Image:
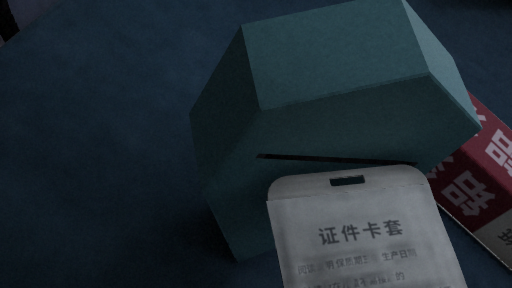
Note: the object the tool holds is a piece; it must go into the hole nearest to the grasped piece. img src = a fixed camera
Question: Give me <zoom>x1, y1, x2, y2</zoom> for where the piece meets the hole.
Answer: <zoom>230, 18, 500, 288</zoom>
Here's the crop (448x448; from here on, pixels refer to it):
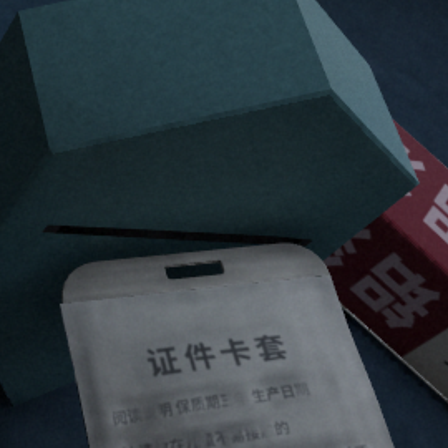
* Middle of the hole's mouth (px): (186, 235)
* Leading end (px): (187, 252)
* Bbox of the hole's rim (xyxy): [56, 226, 300, 245]
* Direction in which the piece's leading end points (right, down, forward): [-0.18, -0.85, 0.50]
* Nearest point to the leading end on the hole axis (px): (190, 247)
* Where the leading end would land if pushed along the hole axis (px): (184, 240)
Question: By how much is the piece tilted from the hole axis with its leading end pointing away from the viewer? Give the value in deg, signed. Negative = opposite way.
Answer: +1
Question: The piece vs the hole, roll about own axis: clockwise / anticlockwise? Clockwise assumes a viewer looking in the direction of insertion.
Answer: Anticlockwise
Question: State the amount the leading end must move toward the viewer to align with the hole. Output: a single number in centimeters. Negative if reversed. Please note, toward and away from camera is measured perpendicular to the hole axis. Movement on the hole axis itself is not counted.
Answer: +0.18
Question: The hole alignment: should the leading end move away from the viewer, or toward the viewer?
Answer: Toward
